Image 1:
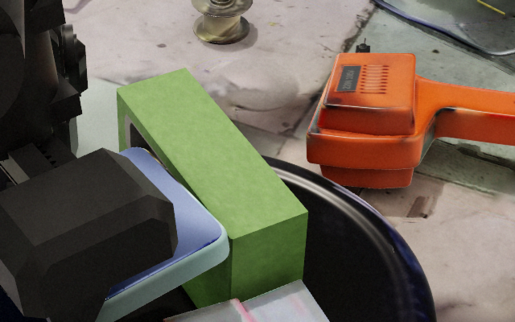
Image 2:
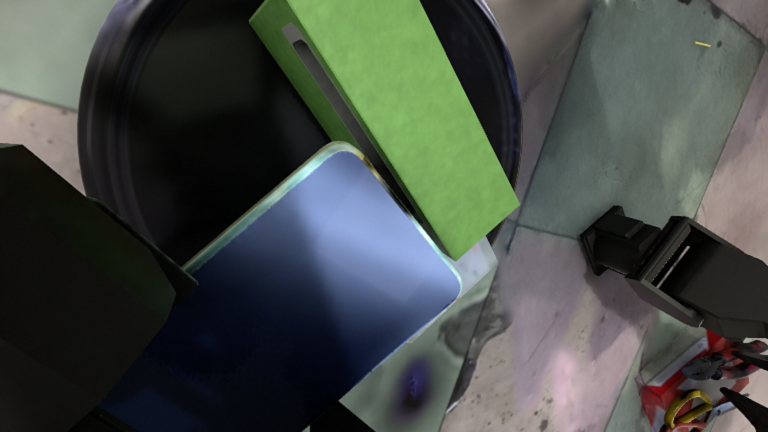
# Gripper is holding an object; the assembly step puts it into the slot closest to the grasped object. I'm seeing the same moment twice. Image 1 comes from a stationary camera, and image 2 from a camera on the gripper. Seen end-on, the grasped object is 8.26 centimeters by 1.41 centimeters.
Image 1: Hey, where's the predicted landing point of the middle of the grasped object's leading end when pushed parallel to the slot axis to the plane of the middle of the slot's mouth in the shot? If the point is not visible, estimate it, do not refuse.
(197, 192)

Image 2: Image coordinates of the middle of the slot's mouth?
(362, 141)

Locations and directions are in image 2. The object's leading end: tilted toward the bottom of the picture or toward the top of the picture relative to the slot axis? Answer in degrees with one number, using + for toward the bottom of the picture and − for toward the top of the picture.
-1.2

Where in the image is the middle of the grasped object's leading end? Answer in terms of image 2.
(410, 214)

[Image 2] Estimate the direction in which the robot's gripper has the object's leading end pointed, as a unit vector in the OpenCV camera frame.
[0.76, -0.65, 0.01]

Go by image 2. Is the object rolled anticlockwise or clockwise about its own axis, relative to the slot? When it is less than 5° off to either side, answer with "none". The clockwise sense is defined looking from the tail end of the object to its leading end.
none

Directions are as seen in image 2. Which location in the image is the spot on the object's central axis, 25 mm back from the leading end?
(361, 256)

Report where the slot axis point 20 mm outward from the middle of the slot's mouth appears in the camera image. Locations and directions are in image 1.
(131, 199)

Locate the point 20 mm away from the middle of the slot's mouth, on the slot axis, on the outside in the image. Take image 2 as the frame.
(324, 171)

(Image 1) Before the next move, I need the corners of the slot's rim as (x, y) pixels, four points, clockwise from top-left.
(129, 119), (212, 228), (211, 258), (130, 149)

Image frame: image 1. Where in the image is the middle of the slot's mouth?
(169, 186)

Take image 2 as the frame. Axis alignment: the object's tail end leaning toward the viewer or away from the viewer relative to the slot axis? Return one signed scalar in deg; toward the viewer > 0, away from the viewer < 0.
-8.2

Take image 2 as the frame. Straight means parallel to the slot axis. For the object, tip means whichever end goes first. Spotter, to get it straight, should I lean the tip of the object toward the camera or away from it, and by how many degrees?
Away from the camera, 8.2°

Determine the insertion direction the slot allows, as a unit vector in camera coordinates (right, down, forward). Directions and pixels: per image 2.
[0.76, -0.63, 0.16]

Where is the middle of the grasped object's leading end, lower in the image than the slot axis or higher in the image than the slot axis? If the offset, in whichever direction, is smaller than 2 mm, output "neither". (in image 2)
Lower

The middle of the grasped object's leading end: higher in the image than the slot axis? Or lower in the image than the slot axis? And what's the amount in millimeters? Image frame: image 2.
34.5 mm lower

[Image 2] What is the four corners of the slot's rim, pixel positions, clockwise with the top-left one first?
(290, 43), (302, 37), (425, 226), (405, 214)

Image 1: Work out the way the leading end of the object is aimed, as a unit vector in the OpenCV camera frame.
[0.83, -0.43, 0.36]

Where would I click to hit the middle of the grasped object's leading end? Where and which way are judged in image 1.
(187, 195)

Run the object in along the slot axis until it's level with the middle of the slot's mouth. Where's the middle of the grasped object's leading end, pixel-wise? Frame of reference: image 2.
(420, 206)

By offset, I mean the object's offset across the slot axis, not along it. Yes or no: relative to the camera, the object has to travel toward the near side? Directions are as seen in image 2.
No

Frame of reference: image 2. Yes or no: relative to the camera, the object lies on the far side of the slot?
No

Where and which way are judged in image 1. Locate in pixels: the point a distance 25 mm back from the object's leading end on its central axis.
(140, 220)

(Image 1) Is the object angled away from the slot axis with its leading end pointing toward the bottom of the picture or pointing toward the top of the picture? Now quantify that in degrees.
8.1° up
